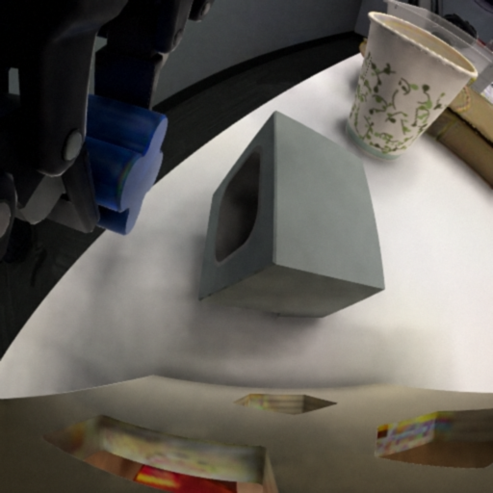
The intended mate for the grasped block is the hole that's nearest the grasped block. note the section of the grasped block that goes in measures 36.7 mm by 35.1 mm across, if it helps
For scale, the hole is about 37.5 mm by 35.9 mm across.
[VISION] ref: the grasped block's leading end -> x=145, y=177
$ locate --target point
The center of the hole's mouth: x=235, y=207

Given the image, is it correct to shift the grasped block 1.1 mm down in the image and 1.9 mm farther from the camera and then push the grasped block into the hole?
Not yet. Swing the grasped block's rear end 3.1° down in the image and 9.4° closer to the camera, pivoting on its leading end. Then make that move, and slide it straight in.

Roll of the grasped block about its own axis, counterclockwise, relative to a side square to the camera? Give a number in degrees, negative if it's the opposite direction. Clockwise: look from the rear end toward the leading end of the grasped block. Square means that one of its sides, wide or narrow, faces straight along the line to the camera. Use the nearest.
33.0
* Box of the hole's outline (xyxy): [215, 150, 260, 262]
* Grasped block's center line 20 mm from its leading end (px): x=94, y=160
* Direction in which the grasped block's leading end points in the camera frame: [0.92, 0.32, 0.24]
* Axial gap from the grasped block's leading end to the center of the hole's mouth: 34.3 mm
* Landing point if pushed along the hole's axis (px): x=238, y=204
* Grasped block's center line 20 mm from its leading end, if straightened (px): x=90, y=162
